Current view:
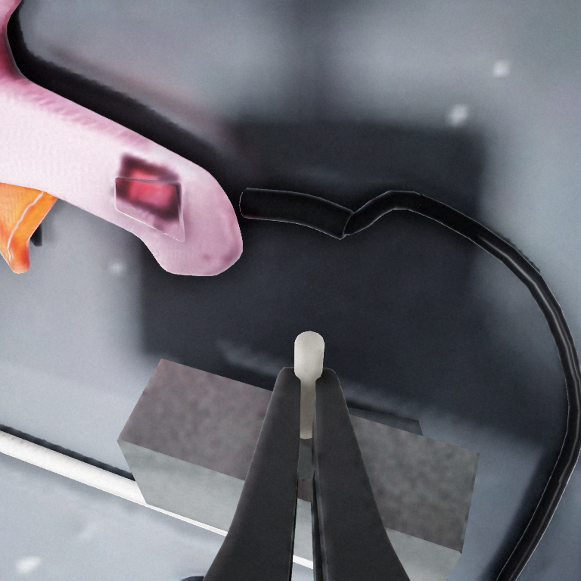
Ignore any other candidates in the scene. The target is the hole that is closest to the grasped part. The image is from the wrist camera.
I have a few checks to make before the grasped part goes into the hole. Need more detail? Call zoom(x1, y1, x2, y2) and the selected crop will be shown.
zoom(220, 320, 410, 510)
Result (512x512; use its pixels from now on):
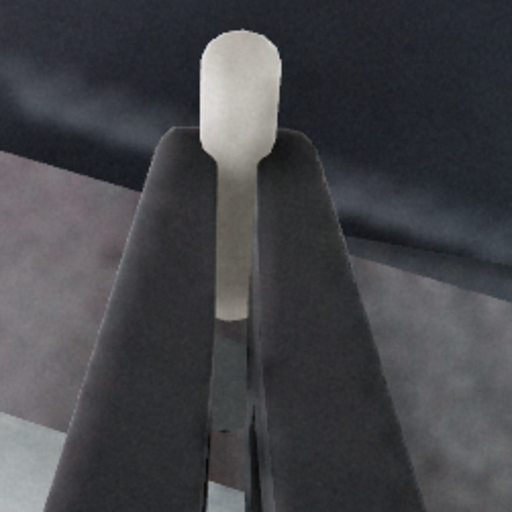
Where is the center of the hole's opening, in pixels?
(225, 384)
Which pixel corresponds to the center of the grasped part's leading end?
(229, 294)
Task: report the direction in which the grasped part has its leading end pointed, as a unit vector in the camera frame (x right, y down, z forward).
[-0.01, 0.64, 0.77]
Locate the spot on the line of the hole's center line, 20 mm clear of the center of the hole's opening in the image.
(228, 254)
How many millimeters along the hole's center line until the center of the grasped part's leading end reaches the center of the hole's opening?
11.3 mm
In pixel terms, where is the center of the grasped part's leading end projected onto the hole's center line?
(226, 315)
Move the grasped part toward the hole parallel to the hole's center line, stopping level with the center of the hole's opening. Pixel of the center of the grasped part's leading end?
(228, 364)
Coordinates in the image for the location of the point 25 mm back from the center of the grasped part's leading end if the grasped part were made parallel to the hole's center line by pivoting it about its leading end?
(234, 96)
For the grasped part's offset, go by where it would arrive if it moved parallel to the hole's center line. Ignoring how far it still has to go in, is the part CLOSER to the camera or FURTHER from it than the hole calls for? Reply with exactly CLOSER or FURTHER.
FURTHER
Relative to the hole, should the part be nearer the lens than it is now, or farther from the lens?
Nearer
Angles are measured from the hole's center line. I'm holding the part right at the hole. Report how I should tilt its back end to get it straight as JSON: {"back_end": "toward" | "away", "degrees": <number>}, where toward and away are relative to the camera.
{"back_end": "toward", "degrees": 2}
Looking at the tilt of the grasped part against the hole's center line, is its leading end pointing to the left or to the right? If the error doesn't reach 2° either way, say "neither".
neither
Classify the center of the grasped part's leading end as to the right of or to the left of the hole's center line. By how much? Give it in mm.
Right, 0.2 mm
